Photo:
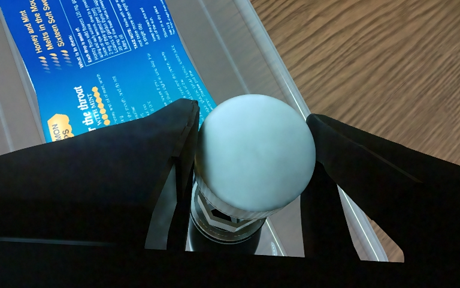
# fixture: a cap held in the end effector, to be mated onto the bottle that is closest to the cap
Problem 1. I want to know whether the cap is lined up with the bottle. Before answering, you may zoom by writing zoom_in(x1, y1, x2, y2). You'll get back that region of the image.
zoom_in(140, 60, 340, 260)
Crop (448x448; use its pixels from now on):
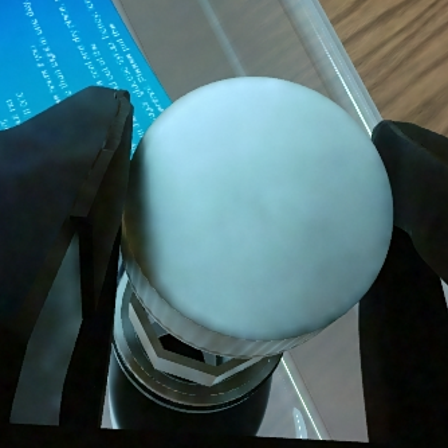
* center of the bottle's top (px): (210, 295)
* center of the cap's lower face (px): (242, 234)
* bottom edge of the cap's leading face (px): (243, 358)
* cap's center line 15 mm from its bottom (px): (260, 202)
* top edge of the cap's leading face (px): (241, 120)
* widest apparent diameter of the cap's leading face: 244 px
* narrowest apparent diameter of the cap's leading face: 234 px
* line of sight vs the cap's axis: 15°
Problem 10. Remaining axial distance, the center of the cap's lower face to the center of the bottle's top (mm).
Hard to tell when looking along the axis: probably 26 to 41 mm. A side view would settle it.
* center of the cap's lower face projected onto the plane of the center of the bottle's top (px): (217, 288)
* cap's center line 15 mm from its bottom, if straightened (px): (260, 195)
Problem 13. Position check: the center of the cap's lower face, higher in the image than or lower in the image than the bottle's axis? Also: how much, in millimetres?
higher, 1.2 mm
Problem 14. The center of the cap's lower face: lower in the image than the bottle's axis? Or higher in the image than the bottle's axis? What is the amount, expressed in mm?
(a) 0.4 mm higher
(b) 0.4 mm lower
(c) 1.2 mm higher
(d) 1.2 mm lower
c
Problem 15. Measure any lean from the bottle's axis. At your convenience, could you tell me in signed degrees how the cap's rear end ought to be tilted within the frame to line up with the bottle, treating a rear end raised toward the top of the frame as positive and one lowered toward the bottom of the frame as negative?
+3°
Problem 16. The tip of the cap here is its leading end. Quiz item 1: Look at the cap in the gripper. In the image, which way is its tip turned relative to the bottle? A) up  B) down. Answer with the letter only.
A
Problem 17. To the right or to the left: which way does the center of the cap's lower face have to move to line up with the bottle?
left
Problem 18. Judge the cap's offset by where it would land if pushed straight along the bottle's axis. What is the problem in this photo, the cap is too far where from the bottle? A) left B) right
B
